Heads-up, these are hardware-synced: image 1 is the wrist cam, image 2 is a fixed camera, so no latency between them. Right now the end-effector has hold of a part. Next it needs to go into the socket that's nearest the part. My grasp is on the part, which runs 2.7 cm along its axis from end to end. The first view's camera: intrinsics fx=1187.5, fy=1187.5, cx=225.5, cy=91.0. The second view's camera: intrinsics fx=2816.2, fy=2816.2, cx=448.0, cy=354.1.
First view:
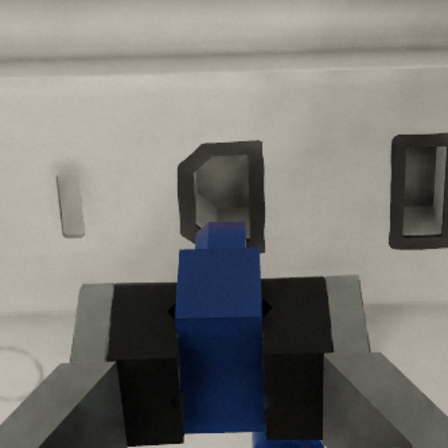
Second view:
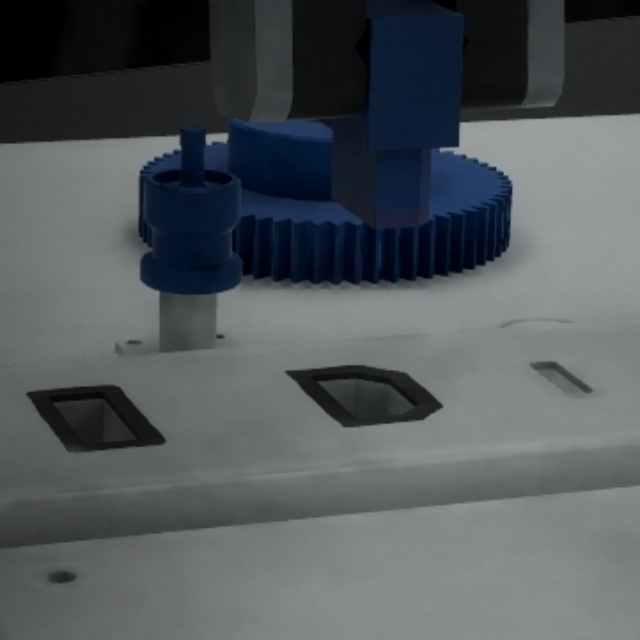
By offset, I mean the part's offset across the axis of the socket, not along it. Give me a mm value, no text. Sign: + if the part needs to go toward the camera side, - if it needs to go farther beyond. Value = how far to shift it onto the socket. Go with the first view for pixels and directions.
-3.5
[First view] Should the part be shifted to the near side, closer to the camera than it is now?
No
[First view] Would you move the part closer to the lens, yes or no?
No
